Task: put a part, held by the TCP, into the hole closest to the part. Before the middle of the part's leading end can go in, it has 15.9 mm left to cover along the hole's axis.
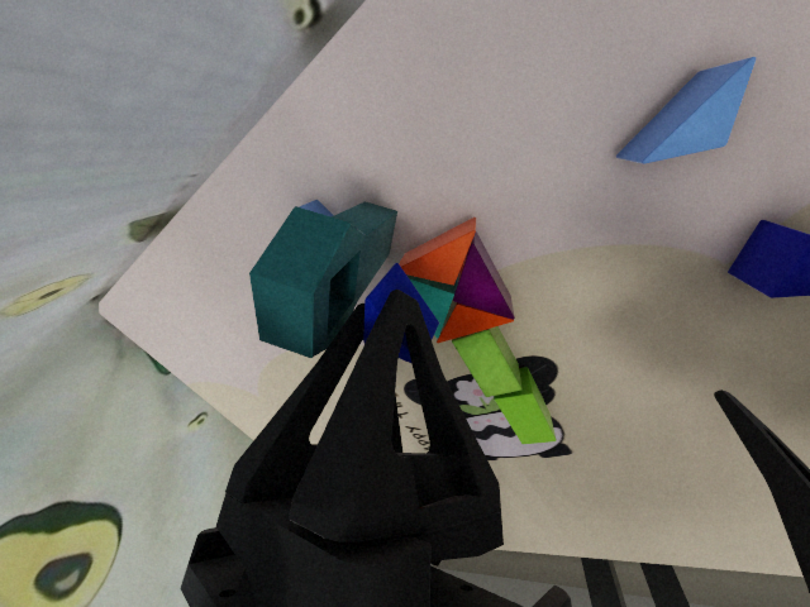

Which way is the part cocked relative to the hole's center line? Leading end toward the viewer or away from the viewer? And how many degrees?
7° away
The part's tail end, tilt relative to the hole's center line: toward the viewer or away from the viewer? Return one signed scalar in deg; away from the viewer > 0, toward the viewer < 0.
-7
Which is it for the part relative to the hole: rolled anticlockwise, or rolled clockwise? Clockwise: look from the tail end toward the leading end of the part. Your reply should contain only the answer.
anticlockwise
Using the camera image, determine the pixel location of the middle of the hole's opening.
(344, 291)
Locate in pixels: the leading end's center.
(379, 302)
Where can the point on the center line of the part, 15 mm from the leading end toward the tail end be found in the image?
(410, 314)
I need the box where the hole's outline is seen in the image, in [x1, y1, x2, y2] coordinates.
[327, 249, 360, 336]
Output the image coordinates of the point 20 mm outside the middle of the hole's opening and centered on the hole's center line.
(387, 305)
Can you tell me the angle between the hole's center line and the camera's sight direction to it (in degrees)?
73
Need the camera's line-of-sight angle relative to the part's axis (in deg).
73
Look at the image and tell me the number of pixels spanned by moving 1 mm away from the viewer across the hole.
0.7
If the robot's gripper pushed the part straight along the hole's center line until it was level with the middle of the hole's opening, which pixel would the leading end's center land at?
(346, 291)
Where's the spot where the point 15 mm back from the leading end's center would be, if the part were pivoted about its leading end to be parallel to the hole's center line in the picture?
(411, 312)
